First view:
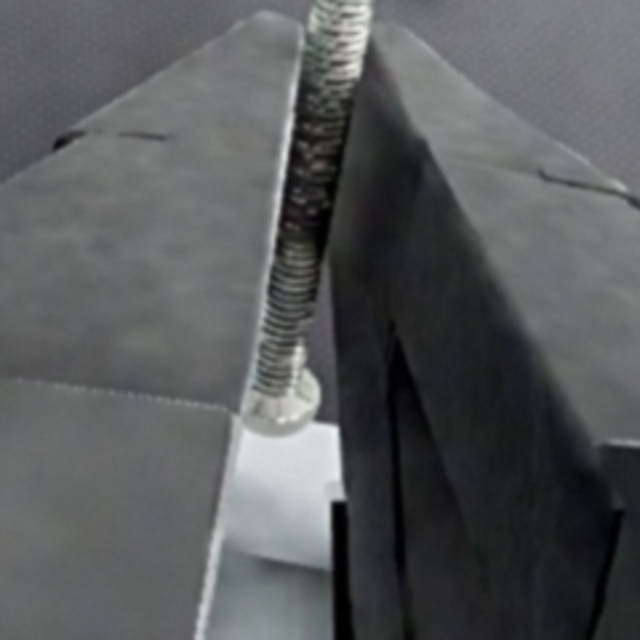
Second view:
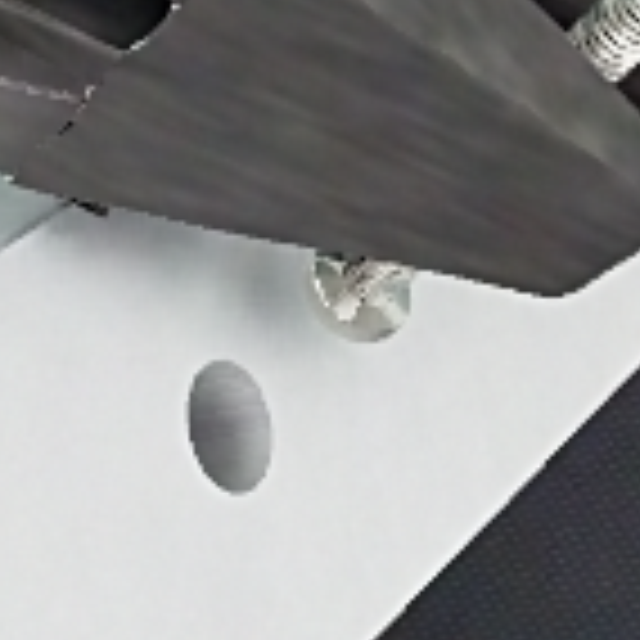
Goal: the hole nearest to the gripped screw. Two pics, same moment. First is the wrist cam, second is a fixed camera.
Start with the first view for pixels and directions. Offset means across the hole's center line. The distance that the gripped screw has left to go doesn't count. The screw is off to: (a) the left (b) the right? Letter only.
a
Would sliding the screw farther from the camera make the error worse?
No
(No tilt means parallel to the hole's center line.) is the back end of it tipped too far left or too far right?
right
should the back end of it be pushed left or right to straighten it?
left
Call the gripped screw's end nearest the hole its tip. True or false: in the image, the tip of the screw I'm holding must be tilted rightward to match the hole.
True
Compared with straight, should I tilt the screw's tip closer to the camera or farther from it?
Closer to the camera.
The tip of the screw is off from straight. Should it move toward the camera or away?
toward
